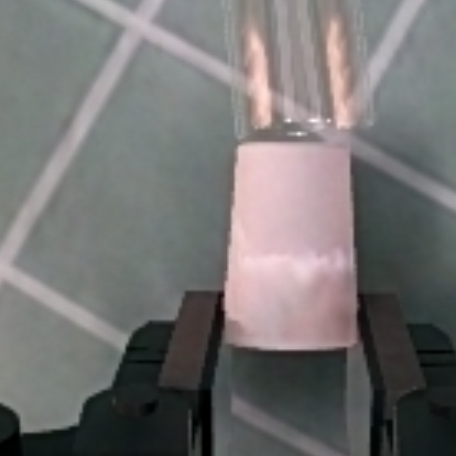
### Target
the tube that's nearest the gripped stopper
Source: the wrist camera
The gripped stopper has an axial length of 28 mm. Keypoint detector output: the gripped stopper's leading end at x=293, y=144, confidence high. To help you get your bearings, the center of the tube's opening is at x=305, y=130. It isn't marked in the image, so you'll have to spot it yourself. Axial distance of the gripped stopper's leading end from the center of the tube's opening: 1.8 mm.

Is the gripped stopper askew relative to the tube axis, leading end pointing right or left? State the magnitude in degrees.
Right, 7°
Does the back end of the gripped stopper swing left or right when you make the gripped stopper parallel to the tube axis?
Right
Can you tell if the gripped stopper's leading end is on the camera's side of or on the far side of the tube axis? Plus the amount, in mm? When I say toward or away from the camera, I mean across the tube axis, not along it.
Hard to tell from this view: somewhere between 14.0 mm to the camera's side and 8.0 mm to the far side. I'd look again from closer, or from another side.
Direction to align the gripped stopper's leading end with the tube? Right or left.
Right
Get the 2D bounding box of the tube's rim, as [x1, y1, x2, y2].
[242, 121, 368, 139]
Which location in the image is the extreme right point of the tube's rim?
x=368, y=123
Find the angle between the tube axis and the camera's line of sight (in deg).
85°
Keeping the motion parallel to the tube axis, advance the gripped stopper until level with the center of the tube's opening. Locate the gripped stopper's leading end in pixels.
x=292, y=132
